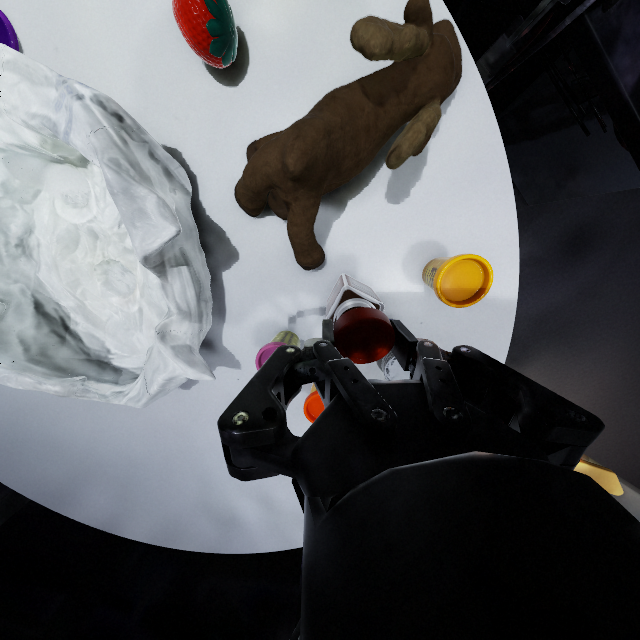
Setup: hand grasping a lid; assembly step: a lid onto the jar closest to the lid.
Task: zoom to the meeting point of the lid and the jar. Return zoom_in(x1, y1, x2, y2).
zoom_in(300, 280, 400, 380)
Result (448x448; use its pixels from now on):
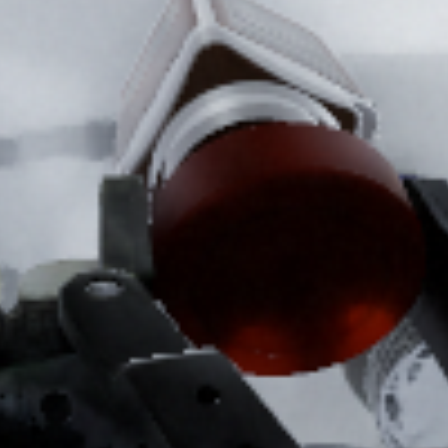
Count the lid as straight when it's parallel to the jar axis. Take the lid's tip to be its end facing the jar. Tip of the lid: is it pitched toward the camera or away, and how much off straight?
Toward, 16.2°
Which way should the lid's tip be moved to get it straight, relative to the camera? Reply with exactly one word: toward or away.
away
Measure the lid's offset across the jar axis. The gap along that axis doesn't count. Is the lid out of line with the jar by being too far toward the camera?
No
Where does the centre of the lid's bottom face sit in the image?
(274,230)
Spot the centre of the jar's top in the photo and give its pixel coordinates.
(258,208)
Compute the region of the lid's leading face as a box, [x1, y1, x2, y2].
[145, 120, 406, 324]
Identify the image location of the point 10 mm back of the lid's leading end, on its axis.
(285,269)
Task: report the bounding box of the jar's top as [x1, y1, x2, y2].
[151, 104, 367, 304]
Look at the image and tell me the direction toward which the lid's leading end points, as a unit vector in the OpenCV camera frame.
[-0.02, -0.59, 0.81]
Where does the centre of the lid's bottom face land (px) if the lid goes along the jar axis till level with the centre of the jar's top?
(269,213)
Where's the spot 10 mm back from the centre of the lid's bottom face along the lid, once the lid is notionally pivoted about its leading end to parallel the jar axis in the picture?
(282,254)
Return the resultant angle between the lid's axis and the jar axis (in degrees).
16.3°
